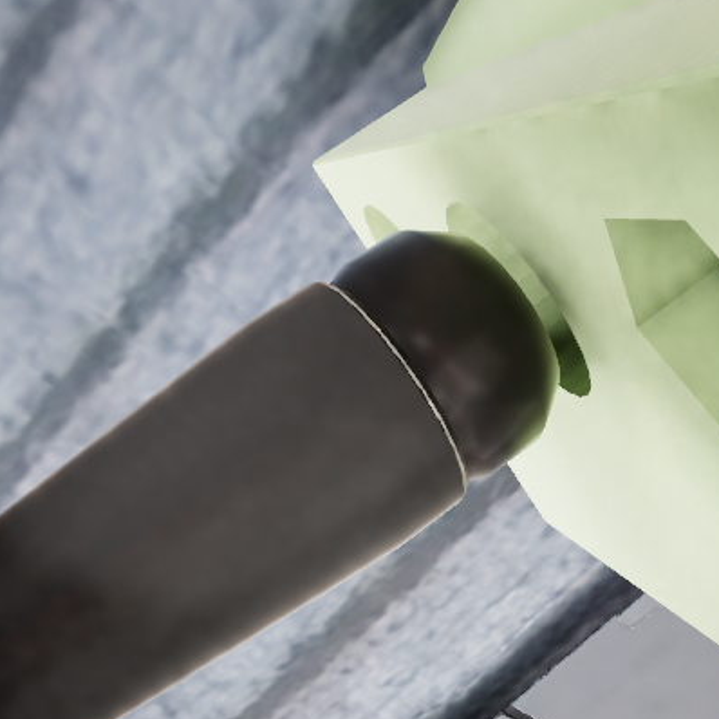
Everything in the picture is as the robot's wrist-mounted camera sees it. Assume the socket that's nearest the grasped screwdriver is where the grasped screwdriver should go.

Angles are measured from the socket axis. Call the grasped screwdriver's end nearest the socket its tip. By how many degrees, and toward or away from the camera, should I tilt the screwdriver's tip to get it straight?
7 degrees, toward the camera.
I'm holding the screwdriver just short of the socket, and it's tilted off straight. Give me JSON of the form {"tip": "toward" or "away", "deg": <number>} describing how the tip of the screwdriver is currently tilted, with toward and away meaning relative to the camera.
{"tip": "away", "deg": 7}
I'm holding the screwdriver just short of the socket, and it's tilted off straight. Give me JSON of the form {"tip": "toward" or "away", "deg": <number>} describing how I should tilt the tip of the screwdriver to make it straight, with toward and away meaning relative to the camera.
{"tip": "toward", "deg": 7}
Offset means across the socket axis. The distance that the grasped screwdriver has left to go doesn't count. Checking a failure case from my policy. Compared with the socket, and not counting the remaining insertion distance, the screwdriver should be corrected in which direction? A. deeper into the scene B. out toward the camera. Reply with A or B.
A
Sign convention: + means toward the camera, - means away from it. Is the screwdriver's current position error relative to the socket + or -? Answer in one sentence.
The error is +.
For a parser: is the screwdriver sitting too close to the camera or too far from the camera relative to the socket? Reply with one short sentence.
It is too close to the camera.
